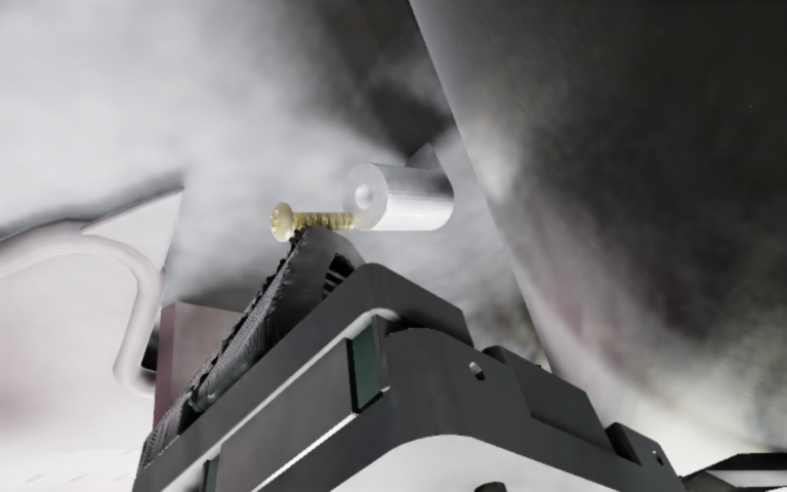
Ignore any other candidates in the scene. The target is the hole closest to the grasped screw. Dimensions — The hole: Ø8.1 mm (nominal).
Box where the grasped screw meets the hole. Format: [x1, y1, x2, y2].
[270, 150, 410, 290]
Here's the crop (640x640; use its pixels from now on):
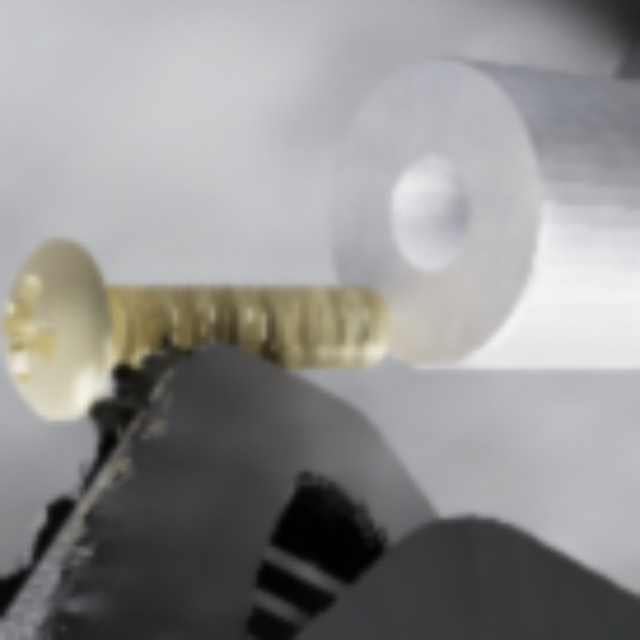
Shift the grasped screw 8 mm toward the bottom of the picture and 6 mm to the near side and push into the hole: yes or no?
No. That move goes the wrong way. Swing the grasped screw's tail end 6° to the near side, pivoting on its leading end. Shift the grasped screw 8 mm toward the top of the picture and 6 mm to the near side. Then guide it straight in.
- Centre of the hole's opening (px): [430, 213]
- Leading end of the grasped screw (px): [365, 326]
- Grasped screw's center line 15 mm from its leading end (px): [189, 328]
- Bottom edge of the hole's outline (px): [428, 270]
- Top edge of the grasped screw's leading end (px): [365, 286]
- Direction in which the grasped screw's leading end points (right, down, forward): [0.75, -0.04, 0.66]
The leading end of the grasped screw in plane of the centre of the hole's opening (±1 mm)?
Yes
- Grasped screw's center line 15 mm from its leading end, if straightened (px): [202, 325]
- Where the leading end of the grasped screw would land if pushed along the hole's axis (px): [369, 326]
